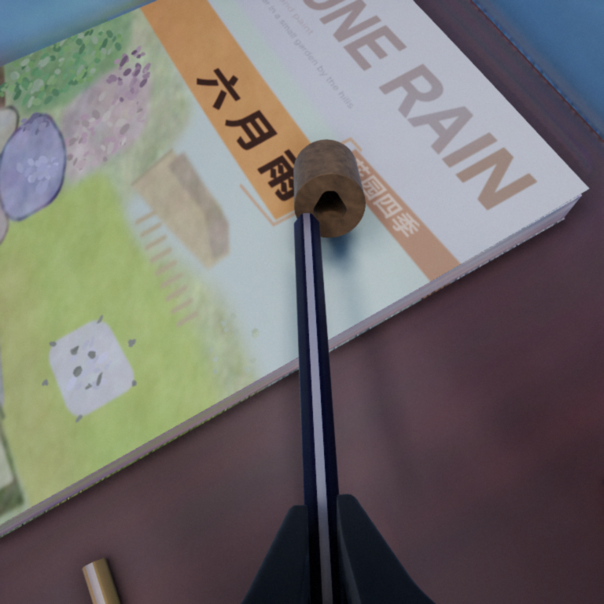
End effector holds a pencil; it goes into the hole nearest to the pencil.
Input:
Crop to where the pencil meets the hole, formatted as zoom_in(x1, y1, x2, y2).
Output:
zoom_in(220, 150, 400, 330)
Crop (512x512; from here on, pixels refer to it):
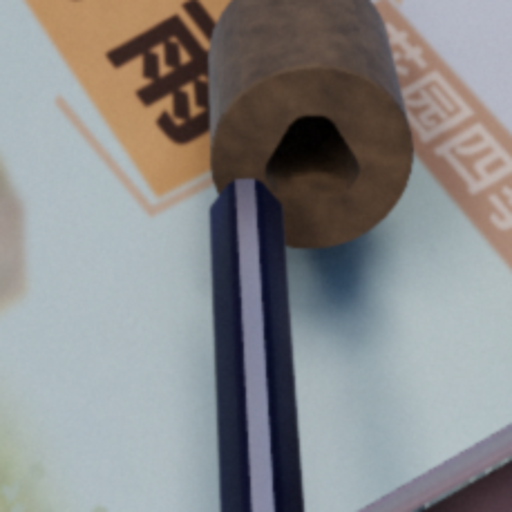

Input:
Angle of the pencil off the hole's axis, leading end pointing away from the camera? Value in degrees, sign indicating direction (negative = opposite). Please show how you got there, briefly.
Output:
If it were straight, the pencil would be seen about 28° from end-on
It's seen about 47° from end-on
Its rear end leans 47 - 28 = 19° farther from the camera, so its leading end points closer to the camera
So: -19
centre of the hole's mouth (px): (312, 161)
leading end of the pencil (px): (245, 205)
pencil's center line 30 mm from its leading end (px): (259, 461)
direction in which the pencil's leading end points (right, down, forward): [-0.04, -0.82, 0.57]

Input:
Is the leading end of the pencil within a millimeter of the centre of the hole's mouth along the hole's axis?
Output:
no
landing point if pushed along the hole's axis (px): (243, 166)
